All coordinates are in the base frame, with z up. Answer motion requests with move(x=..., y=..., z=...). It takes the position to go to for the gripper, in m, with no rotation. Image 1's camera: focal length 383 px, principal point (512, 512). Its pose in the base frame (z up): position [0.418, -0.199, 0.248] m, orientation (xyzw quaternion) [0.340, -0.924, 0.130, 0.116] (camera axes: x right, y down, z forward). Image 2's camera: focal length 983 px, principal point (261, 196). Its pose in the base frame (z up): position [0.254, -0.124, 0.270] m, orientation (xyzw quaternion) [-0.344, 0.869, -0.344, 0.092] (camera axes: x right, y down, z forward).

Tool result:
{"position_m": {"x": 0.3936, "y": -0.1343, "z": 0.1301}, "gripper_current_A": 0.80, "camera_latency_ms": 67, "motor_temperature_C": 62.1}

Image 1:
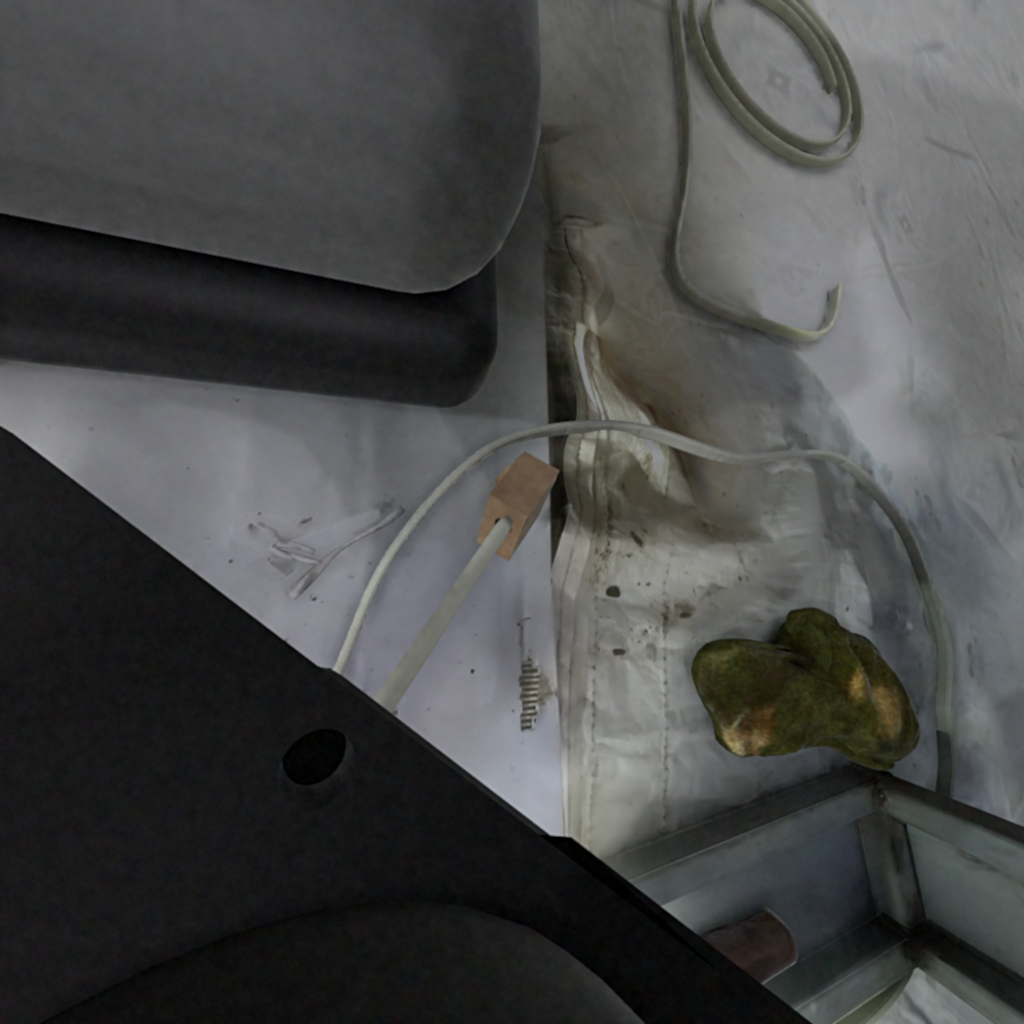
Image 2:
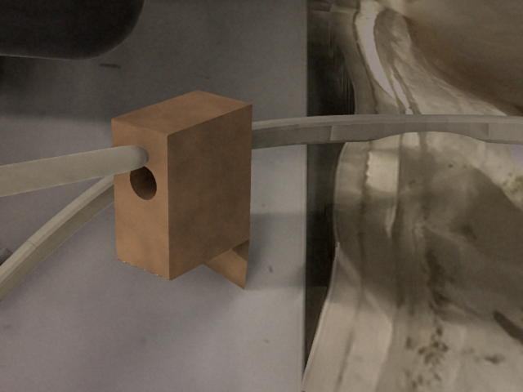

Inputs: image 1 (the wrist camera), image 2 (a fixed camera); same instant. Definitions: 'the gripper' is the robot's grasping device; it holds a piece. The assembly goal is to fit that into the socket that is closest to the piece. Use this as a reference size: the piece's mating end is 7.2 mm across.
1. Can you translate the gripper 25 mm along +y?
move(x=0.3936, y=-0.1093, z=0.1301)
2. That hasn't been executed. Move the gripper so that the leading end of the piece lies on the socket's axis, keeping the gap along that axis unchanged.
move(x=0.3922, y=-0.1316, z=0.1218)
